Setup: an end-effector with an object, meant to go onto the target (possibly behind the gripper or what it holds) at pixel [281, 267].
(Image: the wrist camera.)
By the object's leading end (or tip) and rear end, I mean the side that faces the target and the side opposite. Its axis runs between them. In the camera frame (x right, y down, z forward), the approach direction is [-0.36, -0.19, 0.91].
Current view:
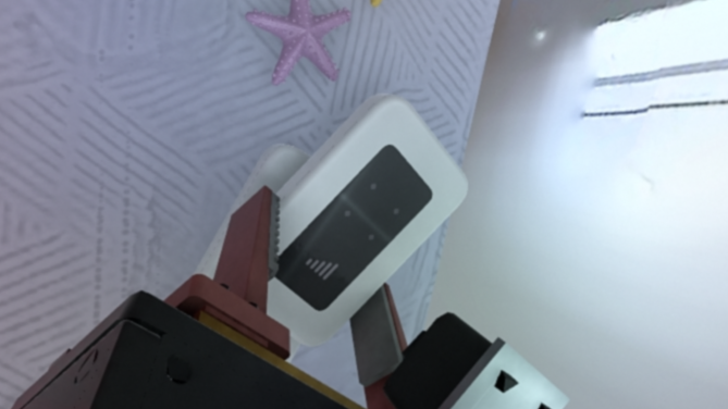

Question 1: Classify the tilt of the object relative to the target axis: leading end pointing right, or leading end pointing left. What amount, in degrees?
4 degrees right

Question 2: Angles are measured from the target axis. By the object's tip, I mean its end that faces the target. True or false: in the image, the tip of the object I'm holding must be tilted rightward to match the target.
False

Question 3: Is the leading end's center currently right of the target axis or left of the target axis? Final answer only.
right

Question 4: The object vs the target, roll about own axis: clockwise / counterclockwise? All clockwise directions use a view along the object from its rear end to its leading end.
clockwise

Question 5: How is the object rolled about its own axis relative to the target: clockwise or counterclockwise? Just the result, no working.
clockwise

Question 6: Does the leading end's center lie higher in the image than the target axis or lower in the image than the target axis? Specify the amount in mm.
23 mm higher

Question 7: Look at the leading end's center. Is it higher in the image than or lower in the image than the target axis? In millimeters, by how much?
23 mm higher

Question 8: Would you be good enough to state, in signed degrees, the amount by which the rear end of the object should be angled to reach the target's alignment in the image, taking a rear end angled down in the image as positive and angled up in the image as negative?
-6°

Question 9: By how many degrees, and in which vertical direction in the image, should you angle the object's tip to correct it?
6° down

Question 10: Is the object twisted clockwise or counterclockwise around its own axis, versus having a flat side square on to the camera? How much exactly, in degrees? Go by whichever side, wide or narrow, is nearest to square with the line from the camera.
3 degrees clockwise

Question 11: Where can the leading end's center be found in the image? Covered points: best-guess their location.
(340, 219)

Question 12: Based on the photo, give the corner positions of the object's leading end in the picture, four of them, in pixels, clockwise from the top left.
(379, 83), (457, 180), (306, 336), (208, 262)

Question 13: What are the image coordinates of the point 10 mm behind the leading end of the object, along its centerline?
(349, 227)

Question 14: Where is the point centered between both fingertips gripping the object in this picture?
(315, 254)

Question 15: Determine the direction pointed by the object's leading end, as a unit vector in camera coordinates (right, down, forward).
[-0.30, -0.30, 0.91]

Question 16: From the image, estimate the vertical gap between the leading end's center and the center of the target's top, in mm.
12

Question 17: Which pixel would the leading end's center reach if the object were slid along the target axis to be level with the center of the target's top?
(328, 212)
